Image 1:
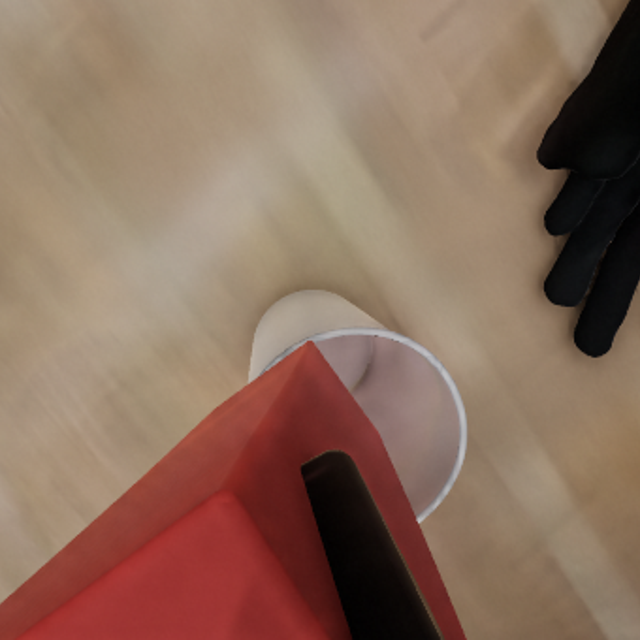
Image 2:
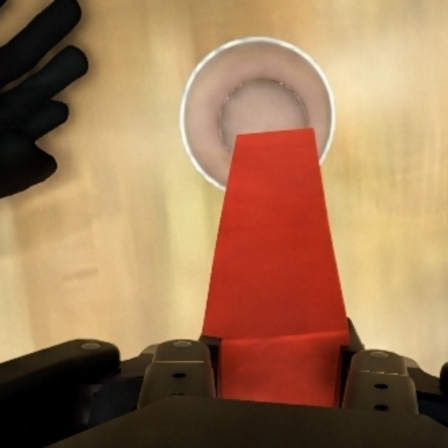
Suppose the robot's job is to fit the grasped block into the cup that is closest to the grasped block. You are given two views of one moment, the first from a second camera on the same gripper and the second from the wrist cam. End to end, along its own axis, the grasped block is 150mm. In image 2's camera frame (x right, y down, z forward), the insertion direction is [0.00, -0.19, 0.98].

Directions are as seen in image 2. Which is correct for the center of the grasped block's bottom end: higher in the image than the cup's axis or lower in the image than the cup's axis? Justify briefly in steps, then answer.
Leading end at (278, 165), cup at (257, 119)
Gap along the axis ≈ 9.4 mm
Pushed straight in, it lands at (278, 164)
Its miss has a component of 44.7 px toward the bottom of the picture
Scale that way ≈ 2.02 px/mm
Offset = 44.7 / 2.02 = 22.1 mm
=> lower
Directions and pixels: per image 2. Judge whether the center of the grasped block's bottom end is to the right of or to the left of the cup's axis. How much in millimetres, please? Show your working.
Leading end at (278, 165), cup at (257, 119)
Gap along the axis ≈ 9.4 mm
Pushed straight in, it lands at (278, 164)
Its miss has a component of 20.7 px to the right
Scale that way ≈ 1.99 px/mm
Offset = 20.7 / 1.99 = 10.4 mm
=> 10.4 mm right
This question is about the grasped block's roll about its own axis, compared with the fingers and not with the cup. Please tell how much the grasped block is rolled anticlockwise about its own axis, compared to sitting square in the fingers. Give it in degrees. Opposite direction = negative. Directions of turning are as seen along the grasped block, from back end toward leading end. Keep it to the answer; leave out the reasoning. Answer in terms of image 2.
8
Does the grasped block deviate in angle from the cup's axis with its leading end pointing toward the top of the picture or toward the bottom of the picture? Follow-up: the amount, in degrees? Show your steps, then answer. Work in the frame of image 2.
Leading end at (278, 165)
50 mm back along its center line: (279, 212)
If it were straight, that would be at (277, 171)
The difference has a component of 42.0 px toward the bottom of the picture
At about 2.46 px/mm, that's 42.0 / 2.46 = 17.1 mm
Its back end leans asin(17.1 / 50) = 20° that way, so its leading end points toward the top of the picture
=> 20° up
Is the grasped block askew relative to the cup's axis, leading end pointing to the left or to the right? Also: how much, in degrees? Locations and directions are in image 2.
1° left
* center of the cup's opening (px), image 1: (353, 443)
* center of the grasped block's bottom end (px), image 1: (296, 421)
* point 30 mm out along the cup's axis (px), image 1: (377, 499)
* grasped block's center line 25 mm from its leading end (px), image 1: (291, 440)
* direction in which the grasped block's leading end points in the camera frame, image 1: [0.10, 0.13, 0.99]
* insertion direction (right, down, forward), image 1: [-0.09, -0.17, 0.98]
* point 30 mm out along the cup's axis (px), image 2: (254, 117)
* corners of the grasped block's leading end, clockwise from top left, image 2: (236, 134), (314, 126), (318, 195), (245, 201)
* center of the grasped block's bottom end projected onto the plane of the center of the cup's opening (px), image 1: (292, 407)
